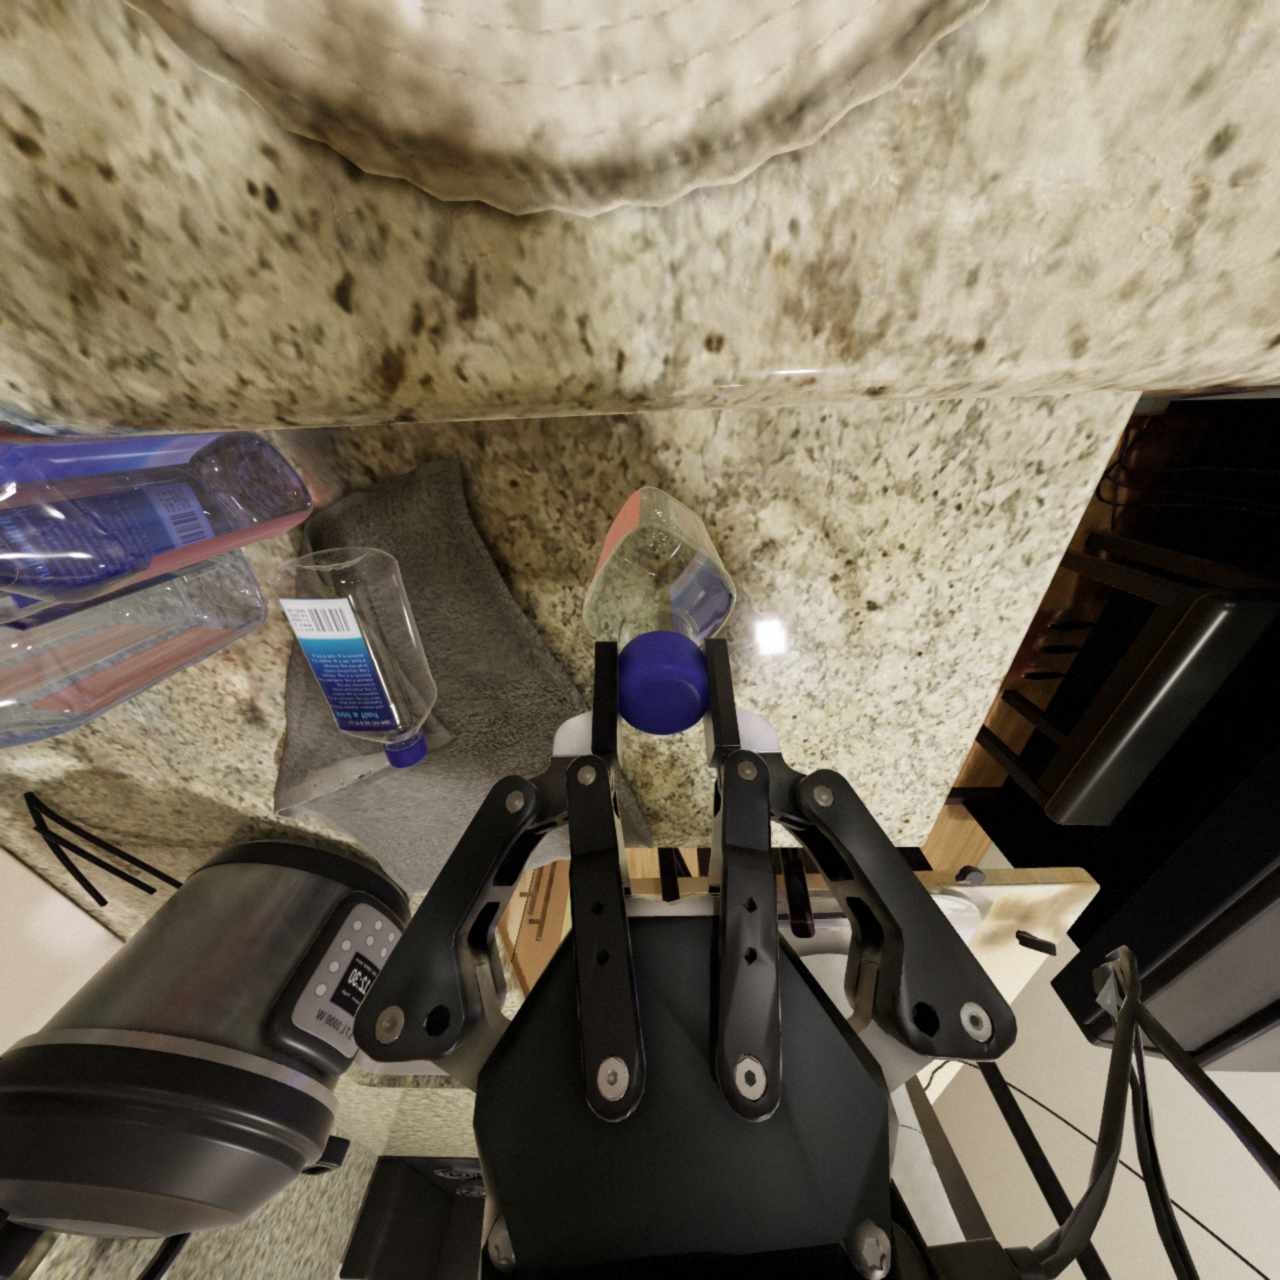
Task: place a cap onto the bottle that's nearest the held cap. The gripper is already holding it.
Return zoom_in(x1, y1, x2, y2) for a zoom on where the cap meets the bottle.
zoom_in(600, 600, 740, 740)
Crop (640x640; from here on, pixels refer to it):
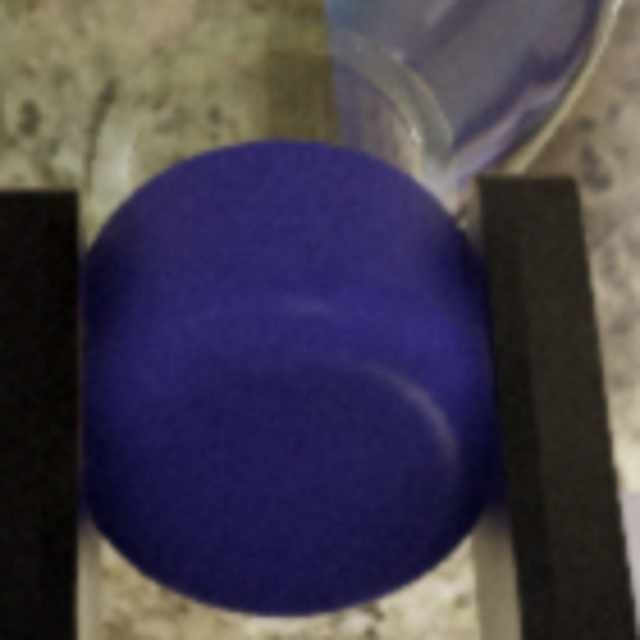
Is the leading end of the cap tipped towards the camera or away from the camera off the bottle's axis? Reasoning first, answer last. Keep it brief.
If it were straight, the cap would be seen about 33° from end-on
It's seen about 36° from end-on
Its tail end leans 36 - 33 = 3° away from the camera, so its leading end points towards the camera
=> towards
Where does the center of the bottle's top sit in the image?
(278, 276)
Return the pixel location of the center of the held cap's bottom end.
(278, 310)
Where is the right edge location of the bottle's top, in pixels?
(439, 268)
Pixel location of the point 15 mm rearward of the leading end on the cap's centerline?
(285, 436)
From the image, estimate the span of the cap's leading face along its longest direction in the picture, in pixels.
405
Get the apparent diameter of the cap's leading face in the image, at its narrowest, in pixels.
326
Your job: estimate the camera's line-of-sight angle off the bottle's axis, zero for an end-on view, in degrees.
32
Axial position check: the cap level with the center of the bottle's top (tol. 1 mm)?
no
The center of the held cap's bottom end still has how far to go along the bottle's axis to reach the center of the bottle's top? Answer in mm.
5.4 mm
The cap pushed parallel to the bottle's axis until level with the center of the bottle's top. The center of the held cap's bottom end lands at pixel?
(276, 272)
